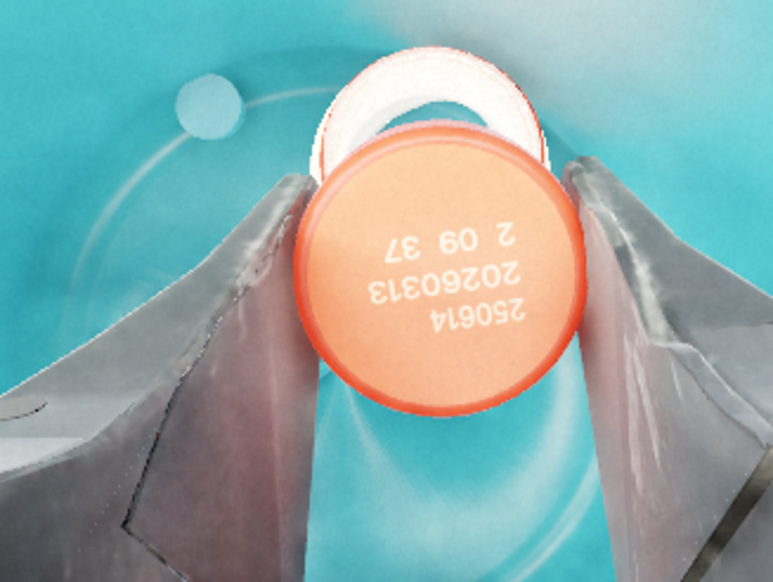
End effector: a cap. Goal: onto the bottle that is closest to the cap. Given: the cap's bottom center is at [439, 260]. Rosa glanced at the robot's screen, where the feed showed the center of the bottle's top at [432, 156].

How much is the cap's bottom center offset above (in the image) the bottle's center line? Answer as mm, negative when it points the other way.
-16.3
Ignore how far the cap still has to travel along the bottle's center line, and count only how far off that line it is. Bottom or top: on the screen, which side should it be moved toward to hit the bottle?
top
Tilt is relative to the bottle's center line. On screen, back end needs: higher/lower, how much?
Higher, 9°
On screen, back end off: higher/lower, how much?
Lower, 9°
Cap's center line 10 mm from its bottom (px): [441, 275]
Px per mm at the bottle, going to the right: 6.0
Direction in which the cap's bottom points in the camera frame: [0.00, -0.16, 0.99]
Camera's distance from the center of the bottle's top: 16.0 cm
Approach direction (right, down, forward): [0.00, -0.01, 1.00]
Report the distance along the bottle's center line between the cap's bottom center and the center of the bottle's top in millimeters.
Can't tell exactly from nearly end-on: probably 13 to 30 mm. A side view would help.
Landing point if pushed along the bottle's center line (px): [437, 253]
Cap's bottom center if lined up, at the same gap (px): [433, 145]
